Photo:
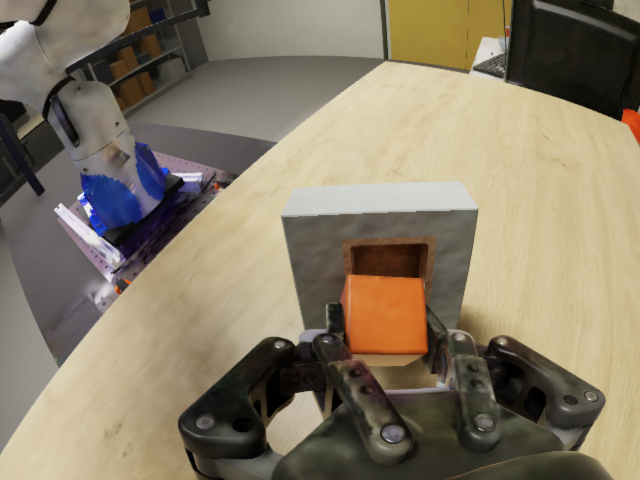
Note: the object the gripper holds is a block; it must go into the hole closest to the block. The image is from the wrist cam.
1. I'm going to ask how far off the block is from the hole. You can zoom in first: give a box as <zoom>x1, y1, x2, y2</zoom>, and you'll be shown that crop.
<zoom>300, 230, 470, 400</zoom>
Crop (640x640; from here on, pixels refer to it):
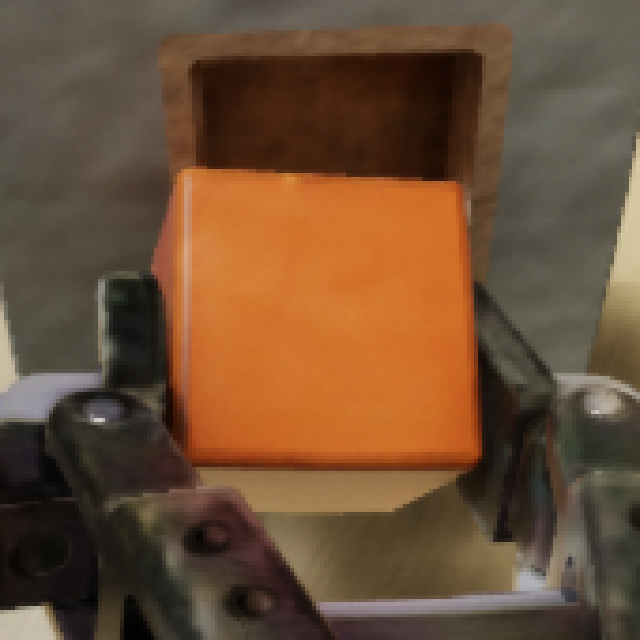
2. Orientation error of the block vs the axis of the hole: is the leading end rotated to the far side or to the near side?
Near side
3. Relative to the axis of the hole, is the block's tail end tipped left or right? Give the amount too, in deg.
2 deg left
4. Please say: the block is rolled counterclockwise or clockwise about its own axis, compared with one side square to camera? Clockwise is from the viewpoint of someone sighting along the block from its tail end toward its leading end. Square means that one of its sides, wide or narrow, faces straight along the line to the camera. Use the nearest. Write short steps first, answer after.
Across its leading end, its midline runs from (162, 217) to (423, 230)
Square to the camera, that would run from (162, 227) to (429, 219)
So it's rolled about 12° clockwise
=> Clockwise
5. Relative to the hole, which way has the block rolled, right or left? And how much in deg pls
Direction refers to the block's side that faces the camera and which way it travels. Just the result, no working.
11 deg right
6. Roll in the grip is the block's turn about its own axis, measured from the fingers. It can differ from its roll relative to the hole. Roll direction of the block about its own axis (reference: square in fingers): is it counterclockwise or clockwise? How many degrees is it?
1 deg clockwise
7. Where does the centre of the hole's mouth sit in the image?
(336, 173)
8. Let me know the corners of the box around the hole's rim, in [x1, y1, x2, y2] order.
[188, 48, 484, 280]
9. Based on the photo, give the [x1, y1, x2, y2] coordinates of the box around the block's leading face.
[149, 161, 467, 273]
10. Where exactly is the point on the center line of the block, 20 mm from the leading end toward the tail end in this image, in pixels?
(298, 357)
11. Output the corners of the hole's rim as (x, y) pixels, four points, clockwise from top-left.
(188, 59), (484, 48), (462, 271), (203, 280)
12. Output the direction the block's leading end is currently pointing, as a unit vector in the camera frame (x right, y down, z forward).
[0.06, -0.86, 0.50]
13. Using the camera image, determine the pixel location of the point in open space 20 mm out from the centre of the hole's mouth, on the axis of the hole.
(344, 262)
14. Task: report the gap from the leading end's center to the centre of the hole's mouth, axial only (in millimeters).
11.2
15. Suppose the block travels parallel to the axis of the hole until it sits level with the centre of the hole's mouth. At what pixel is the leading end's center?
(294, 176)
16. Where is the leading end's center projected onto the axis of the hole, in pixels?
(340, 221)
